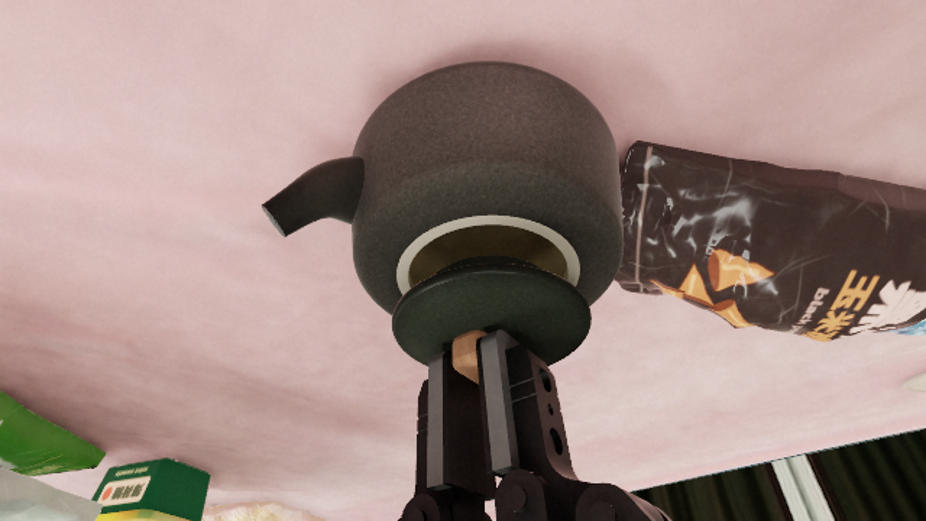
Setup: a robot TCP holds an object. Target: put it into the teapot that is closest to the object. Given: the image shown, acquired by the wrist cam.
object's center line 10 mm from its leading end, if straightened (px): (490, 323)
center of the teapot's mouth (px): (487, 280)
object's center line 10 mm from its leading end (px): (490, 323)
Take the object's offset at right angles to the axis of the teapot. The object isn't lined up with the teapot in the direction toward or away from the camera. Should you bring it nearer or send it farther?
Nearer
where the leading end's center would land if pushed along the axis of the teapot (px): (488, 288)
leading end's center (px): (489, 297)
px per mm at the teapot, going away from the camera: 1.9
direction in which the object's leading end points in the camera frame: [-0.01, -0.76, 0.64]
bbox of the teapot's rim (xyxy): [408, 224, 568, 323]
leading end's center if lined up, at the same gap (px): (488, 289)
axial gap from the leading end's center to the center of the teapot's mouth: 4 mm
